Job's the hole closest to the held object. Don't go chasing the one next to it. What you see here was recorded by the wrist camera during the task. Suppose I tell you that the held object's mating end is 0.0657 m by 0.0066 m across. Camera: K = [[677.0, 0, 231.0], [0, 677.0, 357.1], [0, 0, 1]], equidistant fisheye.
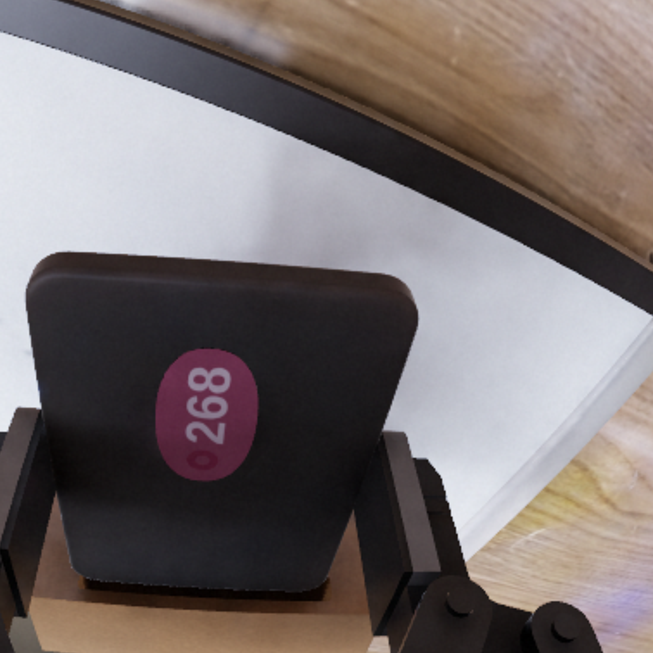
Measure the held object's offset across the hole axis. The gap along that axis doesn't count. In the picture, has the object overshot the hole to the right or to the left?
It has overshot to the left.
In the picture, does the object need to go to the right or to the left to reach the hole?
It needs to go to the right.
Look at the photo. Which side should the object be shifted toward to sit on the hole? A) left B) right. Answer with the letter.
B
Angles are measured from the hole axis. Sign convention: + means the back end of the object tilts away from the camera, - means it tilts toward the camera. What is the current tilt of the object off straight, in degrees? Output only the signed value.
-3
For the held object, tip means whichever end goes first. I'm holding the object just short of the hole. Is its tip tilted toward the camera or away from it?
Away from the camera.
